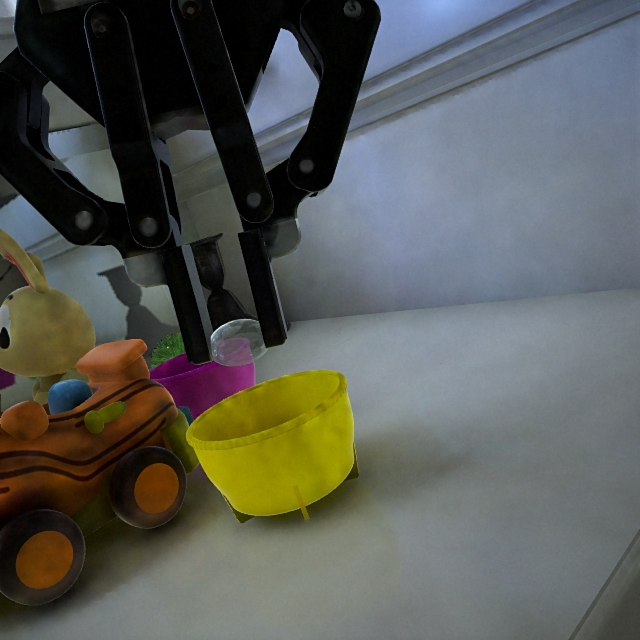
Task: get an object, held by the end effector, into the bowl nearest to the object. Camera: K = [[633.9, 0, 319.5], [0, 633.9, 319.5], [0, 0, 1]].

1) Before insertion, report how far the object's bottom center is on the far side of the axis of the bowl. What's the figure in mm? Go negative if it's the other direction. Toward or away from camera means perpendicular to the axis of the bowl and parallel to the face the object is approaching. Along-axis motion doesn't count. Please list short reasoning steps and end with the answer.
Bottom at (241, 347), bowl at (265, 403)
Gap along the axis ≈ 23.0 mm
Pushed straight in, it lands at (264, 410)
Its miss has a component of 6.2 px toward the camera
Scale that way ≈ 0.84 px/mm
Offset = 6.2 / 0.84 = 7.4 mm
So: -7.4
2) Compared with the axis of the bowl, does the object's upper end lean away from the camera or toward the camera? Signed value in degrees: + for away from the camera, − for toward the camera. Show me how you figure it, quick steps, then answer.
If it were straight, the object would be seen about 79° from end-on
It's seen about 52° from end-on
Its upper end leans 79 - 52 = 27° toward the camera, so its bottom points away from the camera
So: -27
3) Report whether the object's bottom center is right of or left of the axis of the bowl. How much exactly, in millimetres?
Left, 1.3 mm
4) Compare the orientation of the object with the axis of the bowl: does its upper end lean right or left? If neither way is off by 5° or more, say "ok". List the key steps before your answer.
Bottom at (241, 347)
10 mm back along its center line: (233, 324)
If it were straight, that would be at (231, 319)
The difference has a component of 0.8 px right
At about 3.09 px/mm, that's 0.8 / 3.09 = 0.3 mm
Its upper end leans asin(0.3 / 10) = 2° that way, so its bottom points left
So: ok
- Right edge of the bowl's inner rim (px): (337, 376)
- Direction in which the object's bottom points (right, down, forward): [0.18, 0.78, 0.60]
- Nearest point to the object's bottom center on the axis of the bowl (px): (243, 342)
